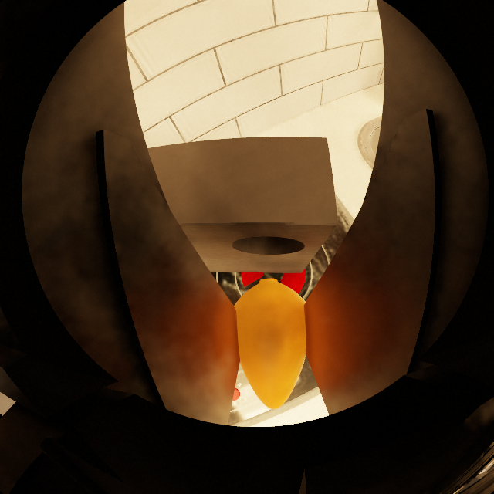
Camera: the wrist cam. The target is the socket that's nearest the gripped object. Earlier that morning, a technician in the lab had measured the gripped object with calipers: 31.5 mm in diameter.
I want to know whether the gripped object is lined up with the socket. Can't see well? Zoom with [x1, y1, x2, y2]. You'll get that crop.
[150, 180, 400, 430]
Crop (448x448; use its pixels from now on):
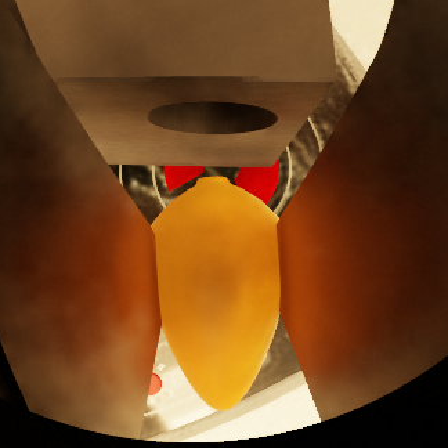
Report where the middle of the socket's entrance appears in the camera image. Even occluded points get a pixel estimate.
(211, 120)
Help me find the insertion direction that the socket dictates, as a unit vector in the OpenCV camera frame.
[0.04, -0.97, 0.24]
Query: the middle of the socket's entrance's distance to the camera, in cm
10.5 cm
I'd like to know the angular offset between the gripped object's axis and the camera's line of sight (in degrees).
83
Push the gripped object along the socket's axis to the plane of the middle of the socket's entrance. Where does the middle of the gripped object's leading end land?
(213, 118)
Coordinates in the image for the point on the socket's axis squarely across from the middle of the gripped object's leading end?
(210, 177)
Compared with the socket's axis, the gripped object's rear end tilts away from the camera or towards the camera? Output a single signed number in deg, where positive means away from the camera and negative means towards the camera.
0
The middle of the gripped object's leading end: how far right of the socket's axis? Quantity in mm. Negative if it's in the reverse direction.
+0.3
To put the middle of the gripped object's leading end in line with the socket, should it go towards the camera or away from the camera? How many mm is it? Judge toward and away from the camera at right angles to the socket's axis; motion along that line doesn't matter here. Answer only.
1.8 mm away
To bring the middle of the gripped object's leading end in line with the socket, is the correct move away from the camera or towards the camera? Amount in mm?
1.8 mm away
